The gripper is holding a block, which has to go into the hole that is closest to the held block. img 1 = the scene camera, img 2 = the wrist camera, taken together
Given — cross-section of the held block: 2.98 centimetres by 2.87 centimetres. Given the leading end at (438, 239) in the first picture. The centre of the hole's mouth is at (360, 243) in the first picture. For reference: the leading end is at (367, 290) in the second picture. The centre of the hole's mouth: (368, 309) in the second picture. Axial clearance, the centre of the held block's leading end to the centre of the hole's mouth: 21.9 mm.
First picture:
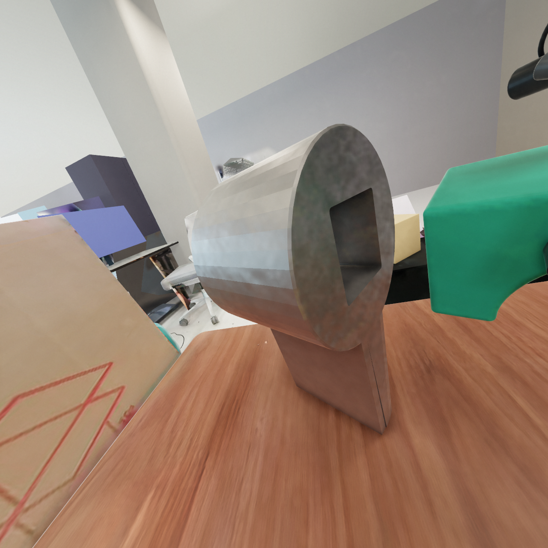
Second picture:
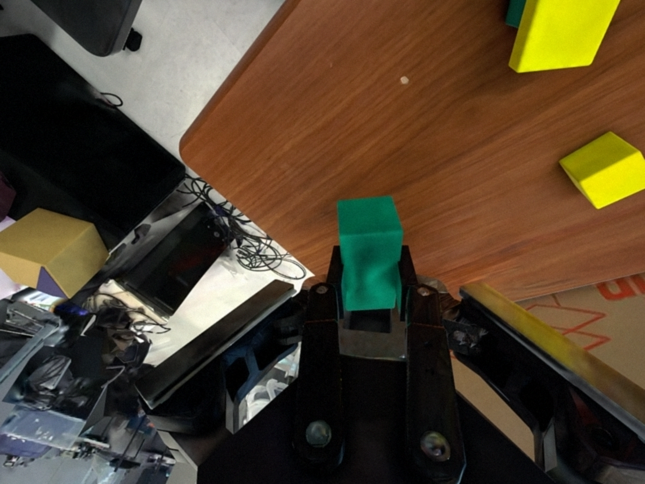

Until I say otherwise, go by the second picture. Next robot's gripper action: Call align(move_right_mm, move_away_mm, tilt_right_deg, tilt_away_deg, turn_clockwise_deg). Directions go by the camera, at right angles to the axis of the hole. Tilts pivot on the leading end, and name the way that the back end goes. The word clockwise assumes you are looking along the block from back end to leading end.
align(-0.1, 0.2, -1, 0, 10)
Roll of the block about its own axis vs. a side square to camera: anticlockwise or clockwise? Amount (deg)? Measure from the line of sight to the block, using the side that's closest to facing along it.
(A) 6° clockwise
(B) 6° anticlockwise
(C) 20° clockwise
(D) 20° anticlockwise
B
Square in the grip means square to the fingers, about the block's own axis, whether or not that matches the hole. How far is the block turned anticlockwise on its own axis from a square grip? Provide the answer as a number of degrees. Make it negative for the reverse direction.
+6
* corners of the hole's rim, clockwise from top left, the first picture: (328, 208), (372, 186), (381, 267), (348, 307)
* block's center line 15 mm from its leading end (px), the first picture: (522, 235)
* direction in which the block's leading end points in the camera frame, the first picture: [-0.68, -0.07, 0.73]
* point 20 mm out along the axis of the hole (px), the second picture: (367, 291)
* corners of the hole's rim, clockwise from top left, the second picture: (347, 288), (391, 291), (392, 333), (342, 328)
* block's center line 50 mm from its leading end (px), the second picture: (367, 229)
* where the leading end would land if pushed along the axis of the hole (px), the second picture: (368, 309)
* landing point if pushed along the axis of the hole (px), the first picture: (360, 243)
